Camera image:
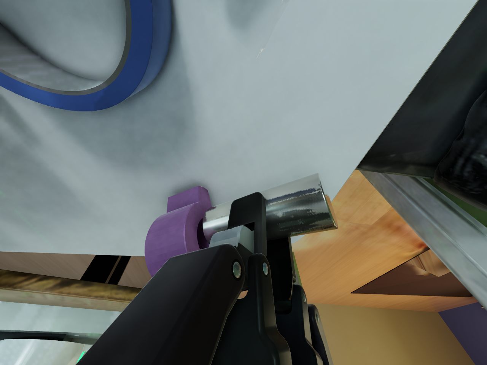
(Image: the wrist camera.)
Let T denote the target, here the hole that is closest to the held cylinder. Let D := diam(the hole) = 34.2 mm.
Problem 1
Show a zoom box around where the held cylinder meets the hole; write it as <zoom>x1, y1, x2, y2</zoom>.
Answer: <zoom>130, 120, 360, 350</zoom>
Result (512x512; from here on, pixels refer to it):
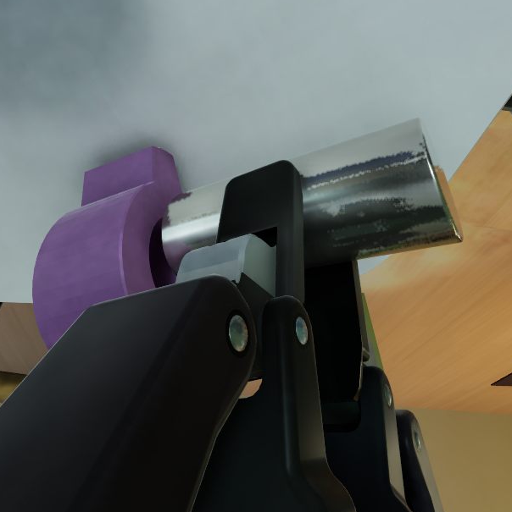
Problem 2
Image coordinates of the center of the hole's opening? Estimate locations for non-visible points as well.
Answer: (178,262)
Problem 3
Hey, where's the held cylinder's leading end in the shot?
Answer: (193,237)
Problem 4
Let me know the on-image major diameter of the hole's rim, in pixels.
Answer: 101 px
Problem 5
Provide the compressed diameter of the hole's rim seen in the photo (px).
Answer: 52 px
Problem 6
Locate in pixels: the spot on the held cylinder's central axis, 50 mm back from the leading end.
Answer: (325,205)
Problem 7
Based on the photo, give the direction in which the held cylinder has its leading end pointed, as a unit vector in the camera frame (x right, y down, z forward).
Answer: [-0.83, 0.31, 0.46]
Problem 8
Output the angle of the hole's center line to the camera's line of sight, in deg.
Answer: 59°
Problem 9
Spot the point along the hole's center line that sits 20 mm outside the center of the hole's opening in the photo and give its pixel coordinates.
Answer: (229,248)
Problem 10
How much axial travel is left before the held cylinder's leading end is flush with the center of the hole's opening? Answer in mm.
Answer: 8.4 mm
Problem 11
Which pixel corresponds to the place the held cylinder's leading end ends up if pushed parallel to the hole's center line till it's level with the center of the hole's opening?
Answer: (173,243)
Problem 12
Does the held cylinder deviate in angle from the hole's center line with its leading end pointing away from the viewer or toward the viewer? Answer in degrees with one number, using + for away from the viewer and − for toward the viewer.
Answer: +12
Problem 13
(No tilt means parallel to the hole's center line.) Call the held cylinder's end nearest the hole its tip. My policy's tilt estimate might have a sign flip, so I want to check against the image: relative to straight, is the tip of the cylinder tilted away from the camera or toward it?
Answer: The tip is tilted away from the camera.
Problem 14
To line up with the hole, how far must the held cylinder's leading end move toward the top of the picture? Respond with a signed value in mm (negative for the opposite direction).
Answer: -6.7
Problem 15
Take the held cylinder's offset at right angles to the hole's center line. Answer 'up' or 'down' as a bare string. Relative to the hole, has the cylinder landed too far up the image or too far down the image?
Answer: up
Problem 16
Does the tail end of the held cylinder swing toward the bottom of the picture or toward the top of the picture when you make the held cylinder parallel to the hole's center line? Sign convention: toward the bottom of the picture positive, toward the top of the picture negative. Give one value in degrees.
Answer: -3
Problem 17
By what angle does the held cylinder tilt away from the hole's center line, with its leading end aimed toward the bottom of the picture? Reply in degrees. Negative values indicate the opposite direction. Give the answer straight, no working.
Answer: -3
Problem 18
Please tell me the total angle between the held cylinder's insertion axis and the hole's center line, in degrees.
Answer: 12°
